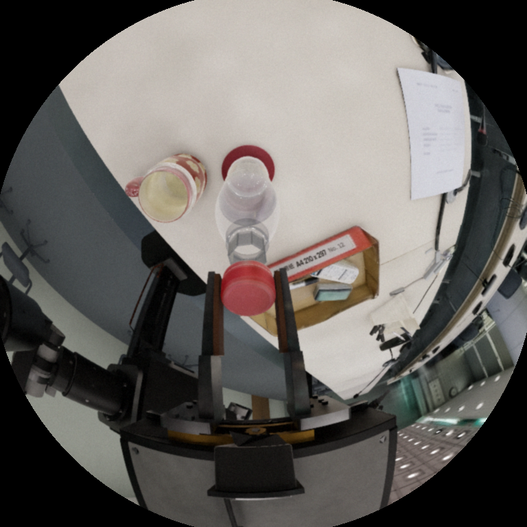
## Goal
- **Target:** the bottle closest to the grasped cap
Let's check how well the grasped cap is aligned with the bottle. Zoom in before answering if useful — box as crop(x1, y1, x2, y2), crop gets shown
crop(210, 220, 310, 320)
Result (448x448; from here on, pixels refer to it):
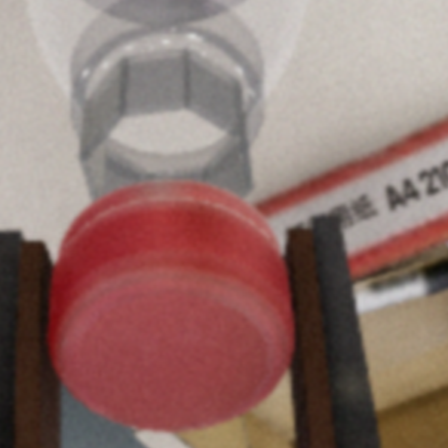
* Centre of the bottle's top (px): (167,173)
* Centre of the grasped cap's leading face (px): (169,270)
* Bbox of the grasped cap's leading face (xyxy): [57, 177, 281, 348]
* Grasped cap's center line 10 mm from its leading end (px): (170,319)
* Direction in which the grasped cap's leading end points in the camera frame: [-0.08, -0.58, 0.81]
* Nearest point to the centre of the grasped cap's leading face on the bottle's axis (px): (167,245)
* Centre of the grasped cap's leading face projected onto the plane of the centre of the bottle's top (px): (168,198)
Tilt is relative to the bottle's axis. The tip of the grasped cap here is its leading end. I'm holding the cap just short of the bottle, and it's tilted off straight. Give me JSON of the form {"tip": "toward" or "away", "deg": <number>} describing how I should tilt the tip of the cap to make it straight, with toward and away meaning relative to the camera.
{"tip": "toward", "deg": 6}
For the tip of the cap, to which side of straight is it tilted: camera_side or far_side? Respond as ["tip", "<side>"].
["tip", "far_side"]
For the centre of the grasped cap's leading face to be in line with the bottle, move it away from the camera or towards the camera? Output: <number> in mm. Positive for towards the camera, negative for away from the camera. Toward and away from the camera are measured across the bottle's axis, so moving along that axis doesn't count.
5.0
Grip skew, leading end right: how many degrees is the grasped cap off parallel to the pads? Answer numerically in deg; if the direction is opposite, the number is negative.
0
